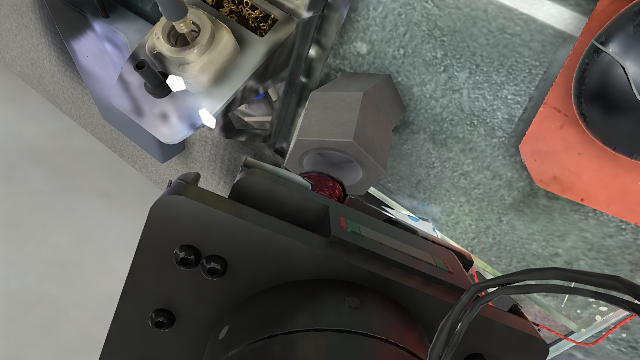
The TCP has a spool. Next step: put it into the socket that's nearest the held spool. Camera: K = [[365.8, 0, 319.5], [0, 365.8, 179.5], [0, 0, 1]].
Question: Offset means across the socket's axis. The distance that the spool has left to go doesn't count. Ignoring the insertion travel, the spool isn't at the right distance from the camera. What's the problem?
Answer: It's too far from the camera.

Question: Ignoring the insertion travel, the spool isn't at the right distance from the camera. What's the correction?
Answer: Bring it closer to the camera.

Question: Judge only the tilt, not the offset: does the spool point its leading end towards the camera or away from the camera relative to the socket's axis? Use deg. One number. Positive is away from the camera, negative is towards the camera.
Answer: +13

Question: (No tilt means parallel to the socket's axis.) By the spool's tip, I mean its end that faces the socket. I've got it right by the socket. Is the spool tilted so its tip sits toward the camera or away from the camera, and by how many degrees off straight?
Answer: Tip away from the camera, 13°

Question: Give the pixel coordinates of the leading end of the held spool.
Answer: (317, 190)

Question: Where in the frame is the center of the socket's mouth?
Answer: (332, 169)

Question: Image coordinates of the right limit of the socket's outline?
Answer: (361, 176)

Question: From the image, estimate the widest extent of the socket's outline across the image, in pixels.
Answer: 60 px

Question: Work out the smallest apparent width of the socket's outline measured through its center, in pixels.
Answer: 33 px

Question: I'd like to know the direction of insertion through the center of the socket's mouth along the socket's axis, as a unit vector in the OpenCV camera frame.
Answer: [0.22, -0.82, 0.52]

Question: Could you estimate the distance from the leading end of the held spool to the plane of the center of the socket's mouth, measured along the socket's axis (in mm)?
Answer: 13.4 mm
